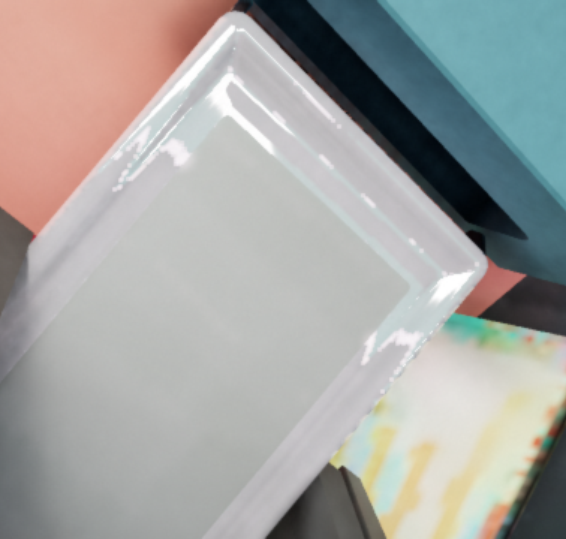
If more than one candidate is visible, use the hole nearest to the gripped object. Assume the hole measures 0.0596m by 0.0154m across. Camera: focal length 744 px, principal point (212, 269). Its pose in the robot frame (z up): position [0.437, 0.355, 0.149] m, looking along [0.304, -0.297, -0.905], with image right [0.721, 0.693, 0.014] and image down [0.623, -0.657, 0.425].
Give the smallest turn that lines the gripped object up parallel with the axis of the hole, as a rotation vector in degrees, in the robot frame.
[-1, 0, -1]

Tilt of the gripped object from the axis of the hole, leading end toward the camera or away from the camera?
Toward

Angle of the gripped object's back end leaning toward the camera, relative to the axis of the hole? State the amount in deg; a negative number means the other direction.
-2

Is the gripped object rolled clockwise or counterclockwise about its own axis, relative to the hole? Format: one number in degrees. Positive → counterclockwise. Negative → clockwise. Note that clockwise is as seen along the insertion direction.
-1

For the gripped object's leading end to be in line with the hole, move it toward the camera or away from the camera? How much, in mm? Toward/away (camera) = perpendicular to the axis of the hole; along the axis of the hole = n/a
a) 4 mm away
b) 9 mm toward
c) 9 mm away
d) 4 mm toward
d

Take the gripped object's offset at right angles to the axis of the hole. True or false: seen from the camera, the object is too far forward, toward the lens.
False

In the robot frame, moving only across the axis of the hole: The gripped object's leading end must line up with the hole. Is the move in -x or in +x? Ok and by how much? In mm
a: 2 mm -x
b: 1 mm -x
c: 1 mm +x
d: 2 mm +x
a

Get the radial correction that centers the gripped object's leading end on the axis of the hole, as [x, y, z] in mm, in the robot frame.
[-1.8, 1.4, 3.8]

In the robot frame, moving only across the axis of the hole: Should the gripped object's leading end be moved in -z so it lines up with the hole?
No

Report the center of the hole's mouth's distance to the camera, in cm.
11.8 cm

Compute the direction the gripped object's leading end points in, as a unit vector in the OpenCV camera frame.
[0.64, -0.77, 0.01]

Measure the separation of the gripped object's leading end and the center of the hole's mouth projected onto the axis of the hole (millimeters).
1 mm

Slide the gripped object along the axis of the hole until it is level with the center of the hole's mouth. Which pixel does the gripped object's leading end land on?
(377, 118)
